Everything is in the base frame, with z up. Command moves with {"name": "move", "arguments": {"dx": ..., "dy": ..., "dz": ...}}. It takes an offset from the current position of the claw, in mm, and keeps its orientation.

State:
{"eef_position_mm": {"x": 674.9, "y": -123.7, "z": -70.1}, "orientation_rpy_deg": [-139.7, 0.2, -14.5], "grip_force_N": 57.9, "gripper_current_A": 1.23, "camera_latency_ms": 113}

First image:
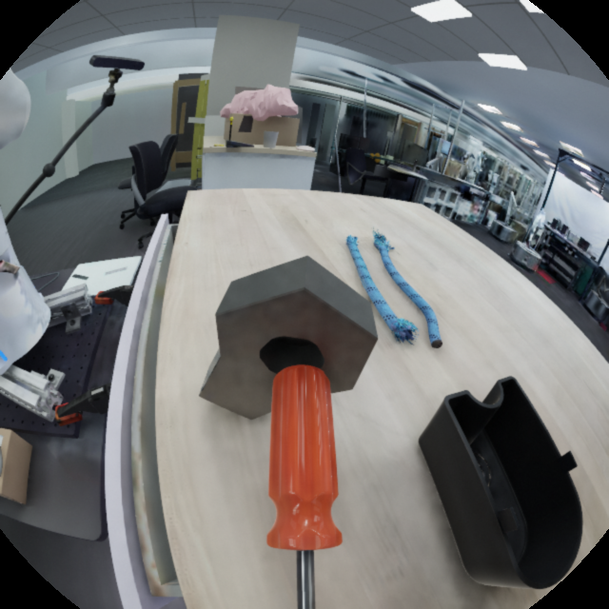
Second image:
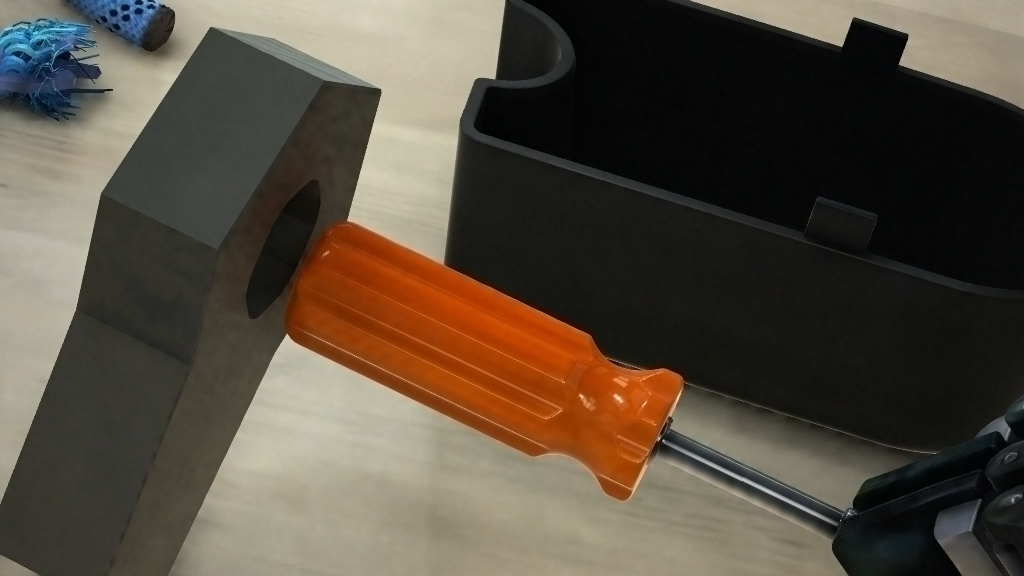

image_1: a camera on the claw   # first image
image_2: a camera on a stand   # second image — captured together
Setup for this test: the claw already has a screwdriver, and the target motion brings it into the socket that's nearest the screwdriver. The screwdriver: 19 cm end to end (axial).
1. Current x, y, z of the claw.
{"x": 674.9, "y": -123.7, "z": -70.1}
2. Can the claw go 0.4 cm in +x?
{"name": "move", "arguments": {"dx": 4.0, "dy": 0.0, "dz": 0.0}}
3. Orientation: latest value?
[-139.7, 0.2, -14.5]
